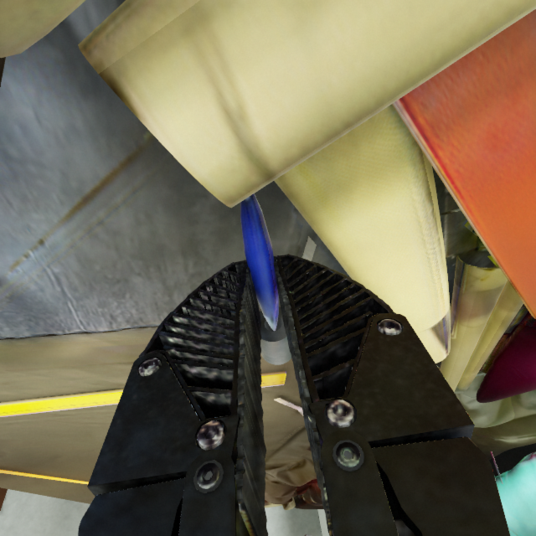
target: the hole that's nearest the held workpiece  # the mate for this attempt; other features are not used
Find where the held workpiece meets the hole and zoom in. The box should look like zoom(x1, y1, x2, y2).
zoom(220, 270, 320, 370)
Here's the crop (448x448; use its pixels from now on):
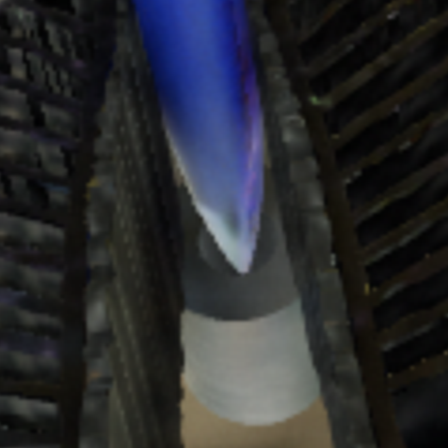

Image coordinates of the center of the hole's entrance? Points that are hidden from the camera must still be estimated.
[238, 239]

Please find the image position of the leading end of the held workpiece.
[243, 268]

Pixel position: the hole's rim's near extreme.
[244, 274]

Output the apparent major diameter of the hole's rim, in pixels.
79 px

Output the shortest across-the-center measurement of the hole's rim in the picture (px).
70 px

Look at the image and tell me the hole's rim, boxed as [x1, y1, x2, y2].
[198, 204, 277, 274]

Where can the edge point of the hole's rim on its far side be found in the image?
[231, 204]

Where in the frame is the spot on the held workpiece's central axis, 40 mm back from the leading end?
[202, 59]

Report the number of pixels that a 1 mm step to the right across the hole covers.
9.0

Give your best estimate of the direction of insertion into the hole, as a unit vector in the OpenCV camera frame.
[0.10, 0.61, 0.78]

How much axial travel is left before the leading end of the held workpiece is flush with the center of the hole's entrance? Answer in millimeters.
4.2 mm

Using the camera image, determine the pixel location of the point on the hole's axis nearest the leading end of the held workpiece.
[234, 221]

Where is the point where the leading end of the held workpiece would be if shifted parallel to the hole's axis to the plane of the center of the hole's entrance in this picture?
[246, 285]

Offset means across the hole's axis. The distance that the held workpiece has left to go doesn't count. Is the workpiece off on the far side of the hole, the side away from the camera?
No

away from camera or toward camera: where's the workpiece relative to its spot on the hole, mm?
toward camera, 5.8 mm

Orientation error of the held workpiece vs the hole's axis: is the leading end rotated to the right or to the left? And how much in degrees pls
0°
